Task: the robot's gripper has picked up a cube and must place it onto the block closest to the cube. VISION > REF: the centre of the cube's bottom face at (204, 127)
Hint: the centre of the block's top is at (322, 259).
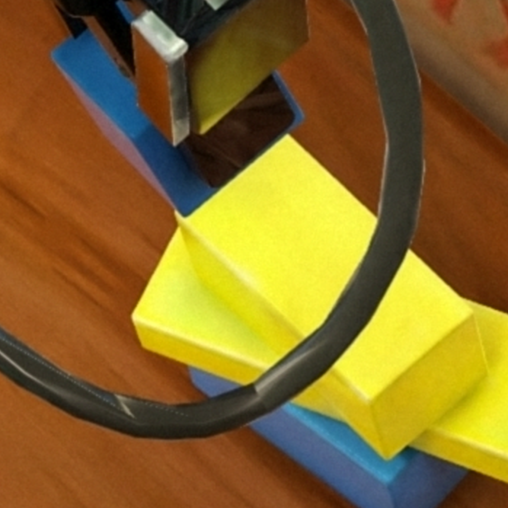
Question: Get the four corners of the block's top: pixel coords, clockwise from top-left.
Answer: (170, 210), (277, 121), (476, 309), (368, 401)
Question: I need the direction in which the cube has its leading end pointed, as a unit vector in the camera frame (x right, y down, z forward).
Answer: [0.33, 0.54, 0.78]
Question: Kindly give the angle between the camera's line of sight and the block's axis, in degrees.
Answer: 29 degrees
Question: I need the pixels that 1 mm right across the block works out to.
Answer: 5.0
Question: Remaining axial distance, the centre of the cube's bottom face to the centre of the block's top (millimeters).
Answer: 64.6 mm
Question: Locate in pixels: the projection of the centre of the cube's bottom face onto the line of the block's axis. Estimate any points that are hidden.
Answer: (278, 101)
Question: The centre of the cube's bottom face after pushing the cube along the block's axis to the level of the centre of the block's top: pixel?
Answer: (252, 284)
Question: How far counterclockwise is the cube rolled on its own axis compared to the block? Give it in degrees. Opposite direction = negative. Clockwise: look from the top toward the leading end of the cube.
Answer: -4
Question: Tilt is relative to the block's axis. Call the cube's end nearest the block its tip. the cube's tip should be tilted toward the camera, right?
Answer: no
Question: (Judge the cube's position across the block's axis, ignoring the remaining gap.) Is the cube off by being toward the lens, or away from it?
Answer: Toward the lens, 0.9 mm.
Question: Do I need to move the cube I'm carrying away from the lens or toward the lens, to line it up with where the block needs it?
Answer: I need to move it away from the lens.
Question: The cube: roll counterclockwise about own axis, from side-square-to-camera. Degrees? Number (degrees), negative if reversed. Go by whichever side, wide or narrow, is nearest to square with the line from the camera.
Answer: 9
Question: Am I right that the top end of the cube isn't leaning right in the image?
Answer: Yes
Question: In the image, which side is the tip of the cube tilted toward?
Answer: Right
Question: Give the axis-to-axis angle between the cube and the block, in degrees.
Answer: 13 degrees
